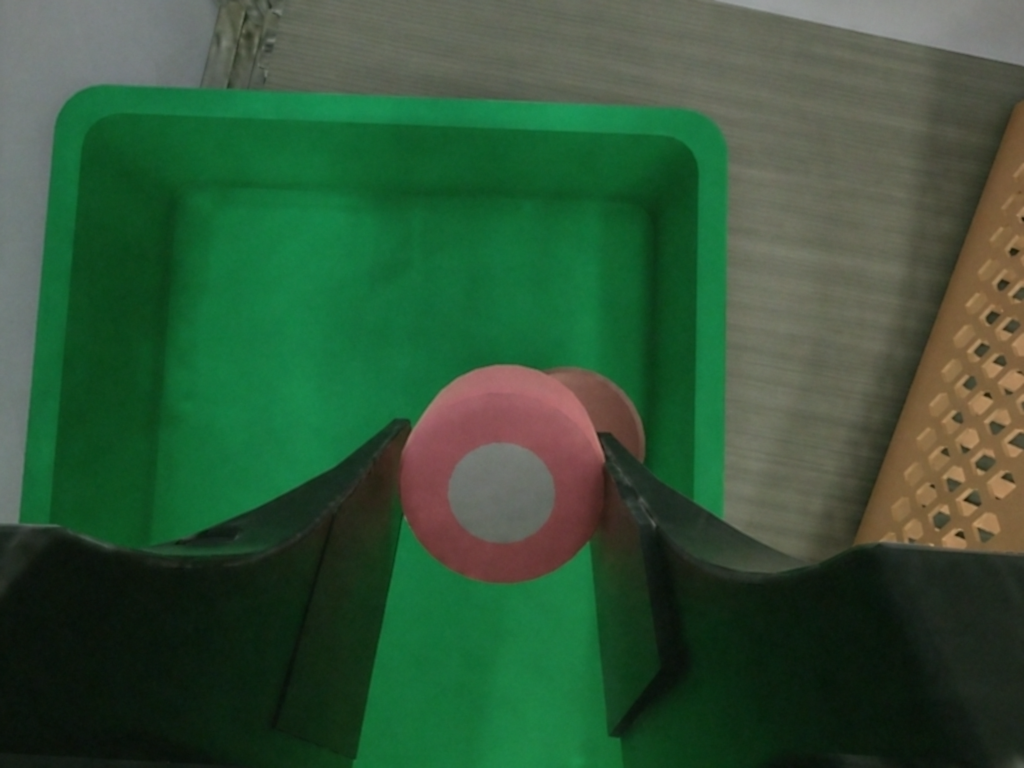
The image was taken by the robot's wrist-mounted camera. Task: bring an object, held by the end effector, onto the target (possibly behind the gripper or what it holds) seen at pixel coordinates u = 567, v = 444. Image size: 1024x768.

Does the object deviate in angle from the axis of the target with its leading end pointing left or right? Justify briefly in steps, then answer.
Leading end at (506, 453)
20 mm back along its center line: (502, 484)
If it were straight, that would be at (506, 458)
The difference has a component of 4.0 px left
At about 4.72 px/mm, that's 4.0 / 4.72 = 0.8 mm
Its tail end leans asin(0.8 / 20) = 2° that way, so its leading end points right
Answer: right
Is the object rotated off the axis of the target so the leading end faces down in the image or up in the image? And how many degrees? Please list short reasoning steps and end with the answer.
Leading end at (506, 453)
20 mm back along its center line: (502, 484)
If it were straight, that would be at (506, 458)
The difference has a component of 26.2 px down in the image
At about 4.76 px/mm, that's 26.2 / 4.76 = 5.5 mm
Its tail end leans asin(5.5 / 20) = 16° that way, so its leading end points up in the image
Answer: up, 16°
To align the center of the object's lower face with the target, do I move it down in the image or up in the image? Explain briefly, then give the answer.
Leading end at (506, 453), target at (567, 444)
Gap along the axis ≈ 10.3 mm
Pushed straight on, it lands at (506, 451)
Its miss has a component of 6.8 px down in the image
Scale that way ≈ 3.82 px/mm
Offset = 6.8 / 3.82 = 1.8 mm
Answer: up
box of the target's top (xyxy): [488, 366, 645, 524]
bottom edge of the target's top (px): (567, 525)
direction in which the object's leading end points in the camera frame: [0.03, -0.21, 0.98]
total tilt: 16°
